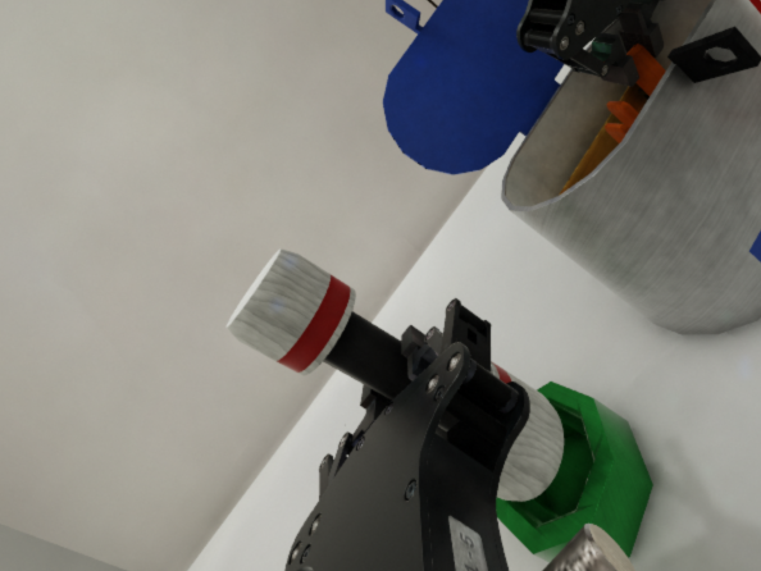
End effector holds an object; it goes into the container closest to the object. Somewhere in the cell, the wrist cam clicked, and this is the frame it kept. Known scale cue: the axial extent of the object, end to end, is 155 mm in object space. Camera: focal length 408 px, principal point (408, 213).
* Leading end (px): (524, 445)
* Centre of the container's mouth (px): (542, 456)
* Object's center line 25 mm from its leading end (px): (488, 424)
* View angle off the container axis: 46 degrees
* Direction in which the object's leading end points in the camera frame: [0.78, 0.57, 0.27]
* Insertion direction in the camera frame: [0.78, 0.57, 0.25]
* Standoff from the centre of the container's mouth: 16.6 mm
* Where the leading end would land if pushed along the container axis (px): (547, 459)
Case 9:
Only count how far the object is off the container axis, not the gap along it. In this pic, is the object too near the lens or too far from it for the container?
Too near
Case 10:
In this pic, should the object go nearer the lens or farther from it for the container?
Farther
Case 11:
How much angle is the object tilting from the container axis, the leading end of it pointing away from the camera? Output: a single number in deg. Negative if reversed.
+1
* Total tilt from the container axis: 1 degree
